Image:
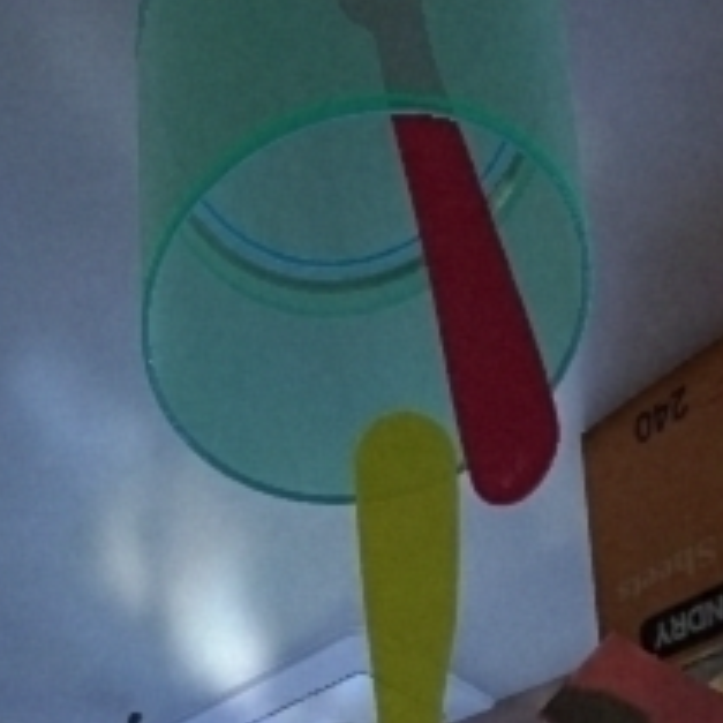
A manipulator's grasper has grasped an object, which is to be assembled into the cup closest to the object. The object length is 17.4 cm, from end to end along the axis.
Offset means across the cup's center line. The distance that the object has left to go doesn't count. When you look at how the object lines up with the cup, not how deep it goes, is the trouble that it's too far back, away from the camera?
Yes

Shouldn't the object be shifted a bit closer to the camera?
Yes

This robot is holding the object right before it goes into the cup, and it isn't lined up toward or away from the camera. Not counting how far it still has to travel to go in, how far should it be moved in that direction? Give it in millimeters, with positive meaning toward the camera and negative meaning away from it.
+16 mm

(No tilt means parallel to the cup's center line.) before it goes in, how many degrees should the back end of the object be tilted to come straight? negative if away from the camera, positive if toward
+4.8°

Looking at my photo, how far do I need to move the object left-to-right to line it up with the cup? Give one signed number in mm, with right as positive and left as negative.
-7 mm

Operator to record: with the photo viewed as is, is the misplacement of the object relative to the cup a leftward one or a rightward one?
Rightward
